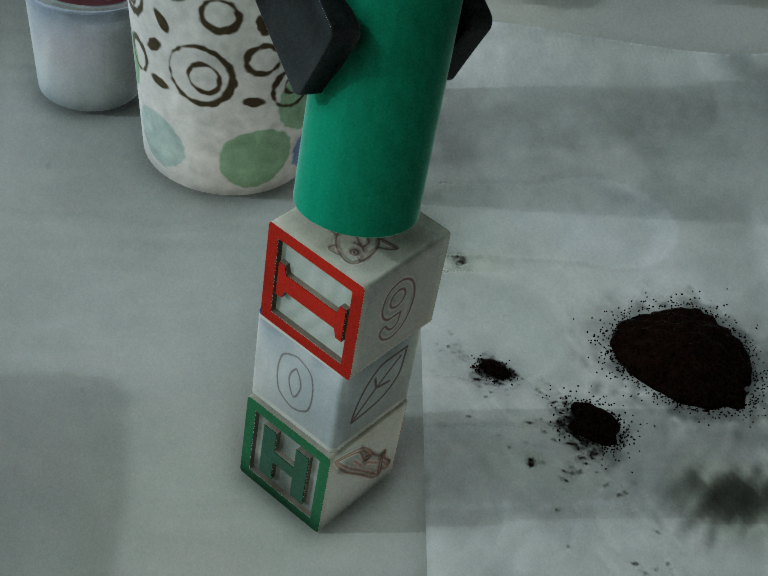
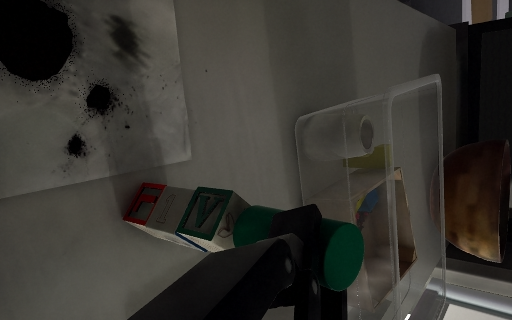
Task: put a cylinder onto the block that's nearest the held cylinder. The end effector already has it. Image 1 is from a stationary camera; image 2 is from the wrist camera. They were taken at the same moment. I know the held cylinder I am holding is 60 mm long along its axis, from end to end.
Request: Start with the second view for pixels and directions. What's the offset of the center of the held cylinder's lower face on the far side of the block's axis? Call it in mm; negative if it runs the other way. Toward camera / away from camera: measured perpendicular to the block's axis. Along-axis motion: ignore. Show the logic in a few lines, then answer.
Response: The second view: leading end at (253, 230), block at (238, 226)
The first view: leading end at (356, 205), block at (361, 225)
Let g be the gap along the axis, d the offset away from the second view's camera, and s the offset downward in the second view
s ≈ 0.6 mm
In the second view it looks 8.3 mm out along the axis: 0.75 g + 0.66 d = 8.3
In the first view it looks 4.3 mm out along the axis: 0.77 g - 0.59 d + 0.22 s = 4.3
Solving: g = 8.0 mm, d = 3.4 mm
=> 3.4
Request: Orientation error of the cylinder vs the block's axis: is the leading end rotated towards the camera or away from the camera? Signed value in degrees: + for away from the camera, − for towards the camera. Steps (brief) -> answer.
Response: If it were straight, the cylinder would be seen about 51° from end-on
It's seen about 42° from end-on
Its tail end leans 51 - 42 = 9° towards the camera, so its leading end points away from the camera
=> 9
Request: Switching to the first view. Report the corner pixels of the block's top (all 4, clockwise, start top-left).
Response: (268, 219), (357, 169), (452, 231), (364, 288)
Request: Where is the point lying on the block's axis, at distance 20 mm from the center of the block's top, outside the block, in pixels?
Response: (372, 156)
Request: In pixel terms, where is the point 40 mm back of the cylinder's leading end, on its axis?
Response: (382, 37)
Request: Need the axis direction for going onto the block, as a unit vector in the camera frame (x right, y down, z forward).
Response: [-0.13, 0.73, 0.67]
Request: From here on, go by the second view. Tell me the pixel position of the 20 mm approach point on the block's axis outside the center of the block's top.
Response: (266, 232)
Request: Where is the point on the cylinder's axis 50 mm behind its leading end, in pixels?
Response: (325, 253)
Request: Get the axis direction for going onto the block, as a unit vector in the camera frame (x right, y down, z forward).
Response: [-0.77, -0.03, 0.64]
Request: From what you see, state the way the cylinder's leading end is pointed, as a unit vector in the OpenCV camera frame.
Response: [-0.64, -0.04, 0.76]
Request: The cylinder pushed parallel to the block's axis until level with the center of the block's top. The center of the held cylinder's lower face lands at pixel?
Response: (242, 228)
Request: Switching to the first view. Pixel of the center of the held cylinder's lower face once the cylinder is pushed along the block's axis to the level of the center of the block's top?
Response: (351, 233)
